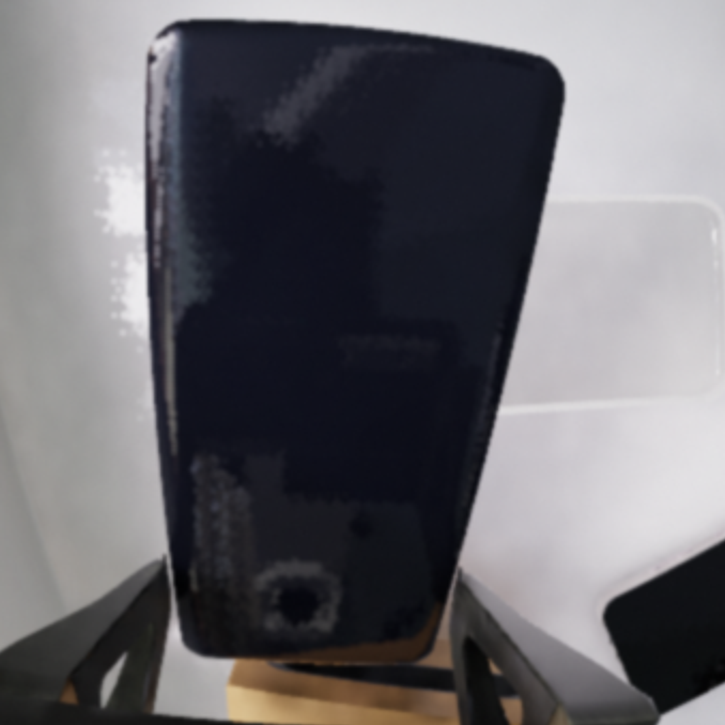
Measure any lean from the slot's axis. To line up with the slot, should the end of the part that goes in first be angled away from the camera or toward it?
toward

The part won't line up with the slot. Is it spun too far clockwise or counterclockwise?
It's spun 10° too far counterclockwise.

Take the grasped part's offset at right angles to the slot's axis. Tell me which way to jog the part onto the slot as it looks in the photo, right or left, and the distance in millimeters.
Right, 30 millimeters

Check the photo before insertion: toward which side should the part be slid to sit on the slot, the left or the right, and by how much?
The right, 30 mm
